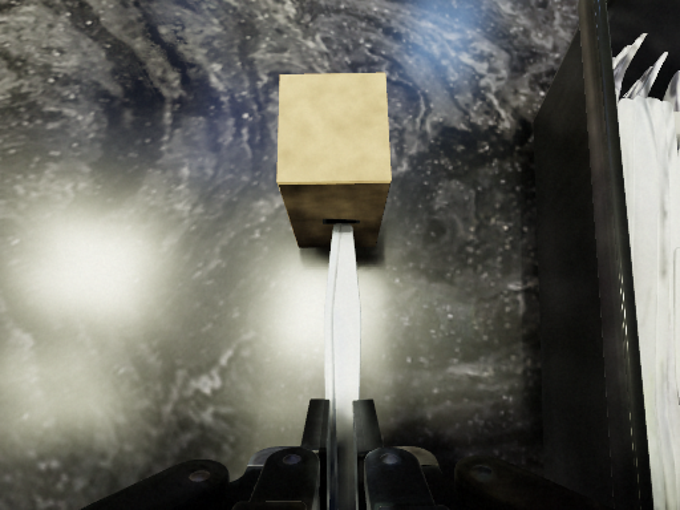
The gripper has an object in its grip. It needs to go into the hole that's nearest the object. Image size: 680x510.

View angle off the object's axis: 60°
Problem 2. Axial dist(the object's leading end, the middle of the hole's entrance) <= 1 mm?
Yes
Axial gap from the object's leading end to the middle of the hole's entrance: 0.8 mm
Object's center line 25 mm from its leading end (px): [342, 285]
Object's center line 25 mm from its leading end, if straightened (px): [344, 288]
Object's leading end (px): [342, 224]
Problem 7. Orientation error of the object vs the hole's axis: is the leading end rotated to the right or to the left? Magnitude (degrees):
1° right
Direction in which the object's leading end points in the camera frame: [0.01, -0.90, 0.43]
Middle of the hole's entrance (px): [341, 221]
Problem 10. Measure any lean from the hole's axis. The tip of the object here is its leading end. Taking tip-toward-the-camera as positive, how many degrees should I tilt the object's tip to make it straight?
9 degrees
